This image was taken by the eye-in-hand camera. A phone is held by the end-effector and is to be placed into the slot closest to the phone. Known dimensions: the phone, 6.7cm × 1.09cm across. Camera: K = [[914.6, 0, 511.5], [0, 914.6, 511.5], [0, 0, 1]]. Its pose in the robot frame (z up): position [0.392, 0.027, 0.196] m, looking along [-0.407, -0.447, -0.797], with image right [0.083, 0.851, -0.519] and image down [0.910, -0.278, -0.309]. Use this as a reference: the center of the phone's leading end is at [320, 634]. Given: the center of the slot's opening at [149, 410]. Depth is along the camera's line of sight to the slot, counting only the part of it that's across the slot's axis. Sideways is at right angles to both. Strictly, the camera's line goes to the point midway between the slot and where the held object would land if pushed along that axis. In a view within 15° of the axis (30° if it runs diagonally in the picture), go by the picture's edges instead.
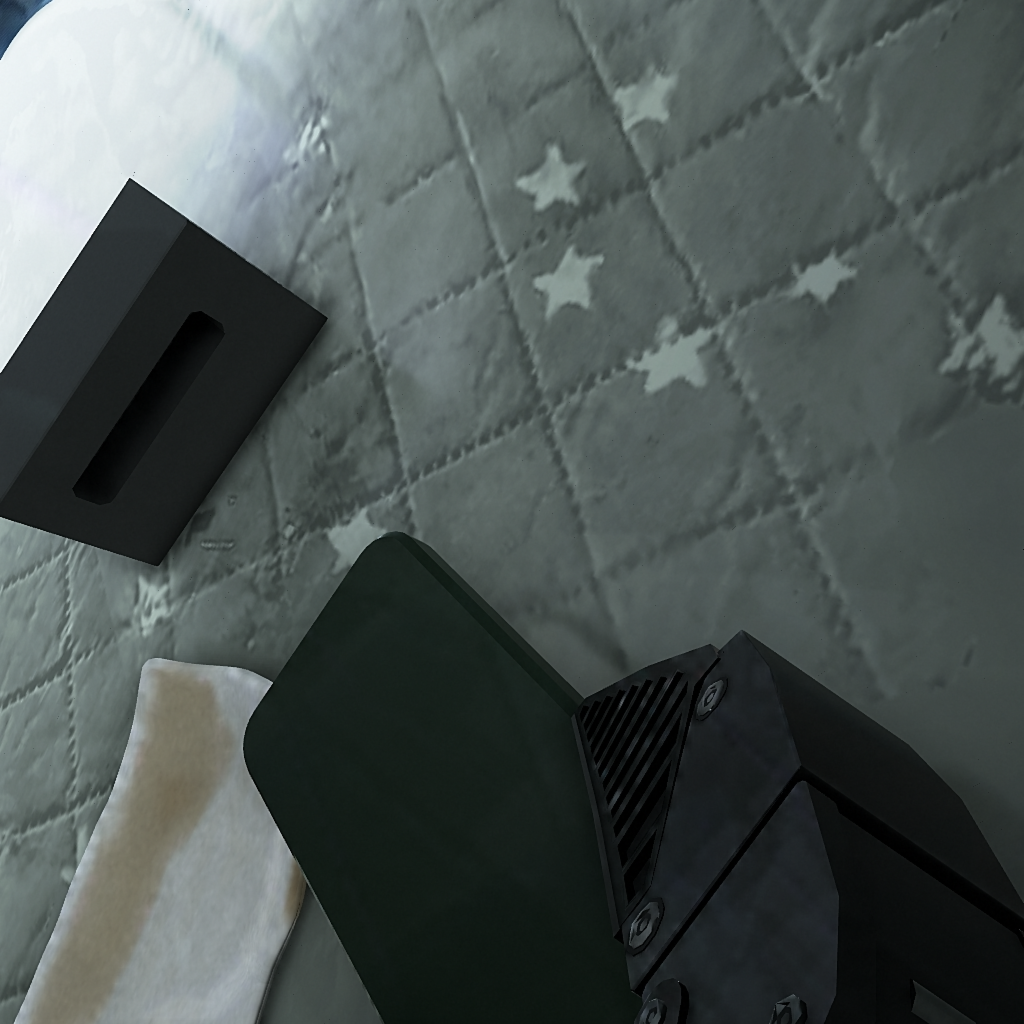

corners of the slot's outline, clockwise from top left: [194, 306], [229, 328], [107, 508], [68, 494]
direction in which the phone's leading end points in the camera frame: [-0.55, -0.45, 0.70]
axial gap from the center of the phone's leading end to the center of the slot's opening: 0.1135 m
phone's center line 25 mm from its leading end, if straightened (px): [376, 698]
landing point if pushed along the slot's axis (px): [138, 426]
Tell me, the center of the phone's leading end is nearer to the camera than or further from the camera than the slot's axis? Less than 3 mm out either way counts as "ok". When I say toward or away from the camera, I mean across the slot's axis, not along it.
ok
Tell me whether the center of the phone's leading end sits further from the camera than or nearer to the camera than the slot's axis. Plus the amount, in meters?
0.0021 m further
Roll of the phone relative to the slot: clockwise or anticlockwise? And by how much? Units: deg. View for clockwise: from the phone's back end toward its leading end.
1° anticlockwise
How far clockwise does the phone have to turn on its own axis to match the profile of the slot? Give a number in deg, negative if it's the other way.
1
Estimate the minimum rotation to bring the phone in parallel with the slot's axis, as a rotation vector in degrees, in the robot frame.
[-5, 6, 0]
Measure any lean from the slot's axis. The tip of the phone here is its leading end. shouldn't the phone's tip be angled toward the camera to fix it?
yes
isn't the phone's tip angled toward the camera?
no
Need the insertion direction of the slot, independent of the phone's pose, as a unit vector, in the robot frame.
[-0.75, -0.67, 0.00]
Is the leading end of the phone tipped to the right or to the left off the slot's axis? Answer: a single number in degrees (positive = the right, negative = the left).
3
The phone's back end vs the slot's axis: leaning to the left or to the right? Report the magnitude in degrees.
3° left
